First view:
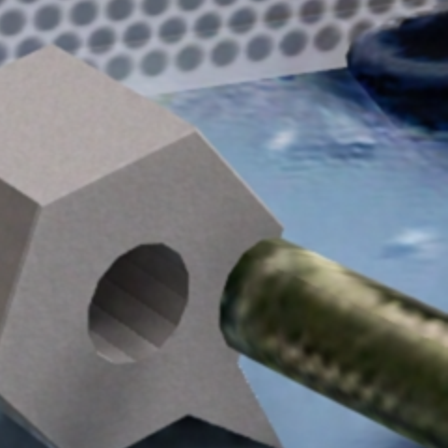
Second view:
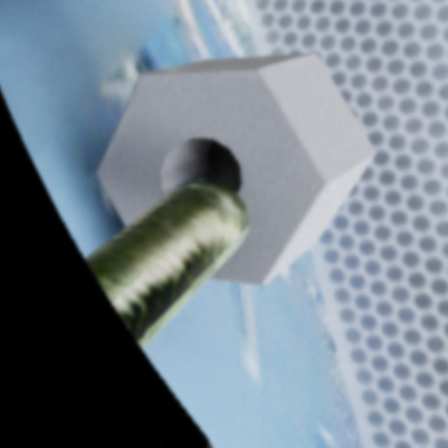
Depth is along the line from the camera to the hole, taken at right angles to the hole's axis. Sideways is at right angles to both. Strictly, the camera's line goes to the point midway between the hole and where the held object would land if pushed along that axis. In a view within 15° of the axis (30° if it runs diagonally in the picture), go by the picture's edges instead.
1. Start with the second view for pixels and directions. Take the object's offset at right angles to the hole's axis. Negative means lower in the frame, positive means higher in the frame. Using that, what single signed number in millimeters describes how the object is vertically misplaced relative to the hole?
-12.0 mm
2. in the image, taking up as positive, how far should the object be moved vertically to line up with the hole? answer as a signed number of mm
+12.0 mm
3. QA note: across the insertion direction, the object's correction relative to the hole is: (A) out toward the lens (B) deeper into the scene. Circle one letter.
B
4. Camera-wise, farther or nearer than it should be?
Nearer
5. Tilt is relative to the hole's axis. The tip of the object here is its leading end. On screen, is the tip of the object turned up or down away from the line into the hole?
up
